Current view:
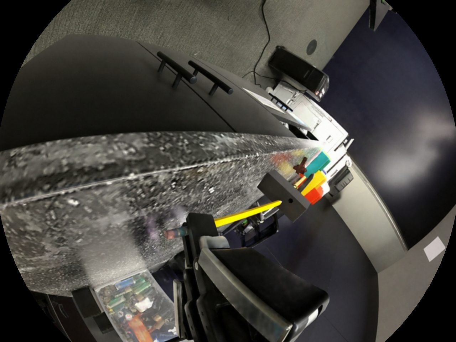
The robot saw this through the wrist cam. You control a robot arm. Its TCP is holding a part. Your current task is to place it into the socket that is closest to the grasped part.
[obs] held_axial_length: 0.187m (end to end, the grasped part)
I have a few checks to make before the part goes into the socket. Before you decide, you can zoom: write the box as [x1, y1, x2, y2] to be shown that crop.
[230, 150, 330, 250]
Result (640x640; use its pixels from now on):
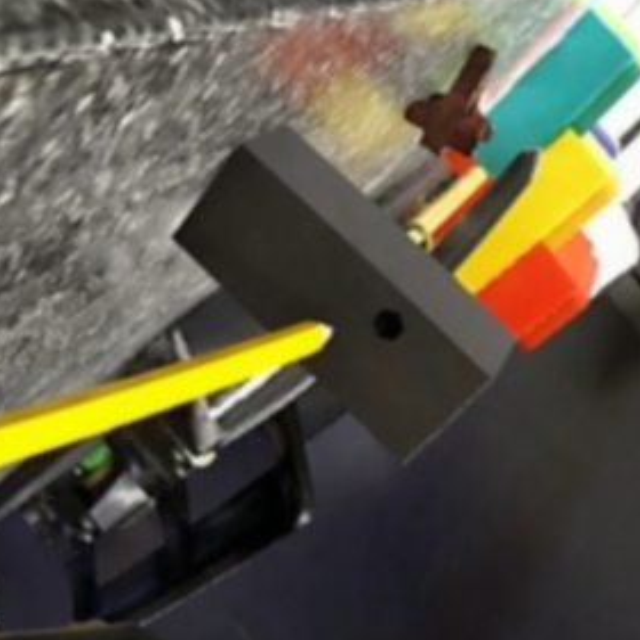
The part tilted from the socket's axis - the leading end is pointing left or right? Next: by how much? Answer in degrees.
right, 4°
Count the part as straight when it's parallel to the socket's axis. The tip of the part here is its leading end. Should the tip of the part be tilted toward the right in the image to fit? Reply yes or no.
no
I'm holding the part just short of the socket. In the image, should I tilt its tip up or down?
Up
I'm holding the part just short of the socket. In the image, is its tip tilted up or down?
Down
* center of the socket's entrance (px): (388, 325)
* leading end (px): (329, 329)
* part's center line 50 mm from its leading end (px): (229, 365)
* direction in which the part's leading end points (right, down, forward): [0.69, 0.01, 0.73]
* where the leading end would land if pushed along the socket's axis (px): (335, 324)
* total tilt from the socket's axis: 10°
